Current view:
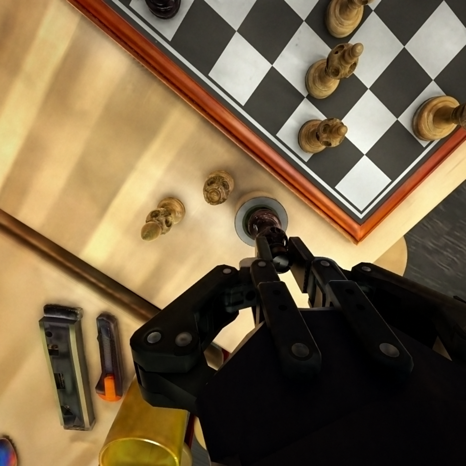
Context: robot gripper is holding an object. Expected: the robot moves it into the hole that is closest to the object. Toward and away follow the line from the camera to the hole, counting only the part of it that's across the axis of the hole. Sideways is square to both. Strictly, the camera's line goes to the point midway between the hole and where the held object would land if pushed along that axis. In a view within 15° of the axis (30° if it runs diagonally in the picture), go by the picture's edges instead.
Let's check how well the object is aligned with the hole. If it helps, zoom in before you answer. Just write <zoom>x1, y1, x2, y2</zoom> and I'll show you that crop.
<zoom>210, 180, 310, 280</zoom>
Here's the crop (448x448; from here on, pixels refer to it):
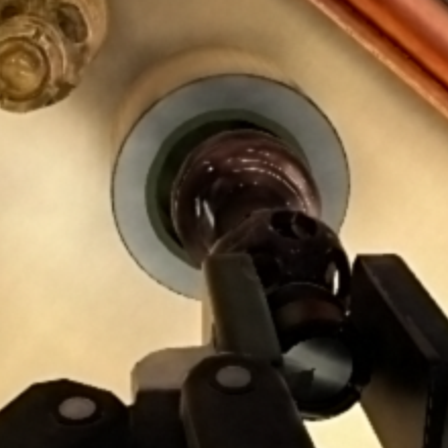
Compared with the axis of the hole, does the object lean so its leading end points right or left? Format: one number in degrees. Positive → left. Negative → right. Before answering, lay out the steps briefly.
Leading end at (242, 199)
50 mm back along its center line: (286, 290)
If it were straight, that would be at (280, 287)
The difference has a component of 5.3 px right
At about 6.09 px/mm, that's 5.3 / 6.09 = 0.9 mm
Its tail end leans asin(0.9 / 50) = 1° that way, so its leading end points left
Final answer: 1
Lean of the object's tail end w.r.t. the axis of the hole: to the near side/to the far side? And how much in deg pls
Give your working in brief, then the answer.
If it were straight, the object would be seen about 18° from end-on
It's seen about 19° from end-on
Its tail end leans 19 - 18 = 1° to the far side, so its leading end points to the near side
Final answer: Far side, 1°
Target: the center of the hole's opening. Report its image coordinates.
(230, 193)
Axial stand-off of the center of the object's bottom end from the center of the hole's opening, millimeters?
6.4 mm
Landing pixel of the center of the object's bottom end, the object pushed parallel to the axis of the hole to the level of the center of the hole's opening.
(239, 190)
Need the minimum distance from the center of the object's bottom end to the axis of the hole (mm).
1.9 mm
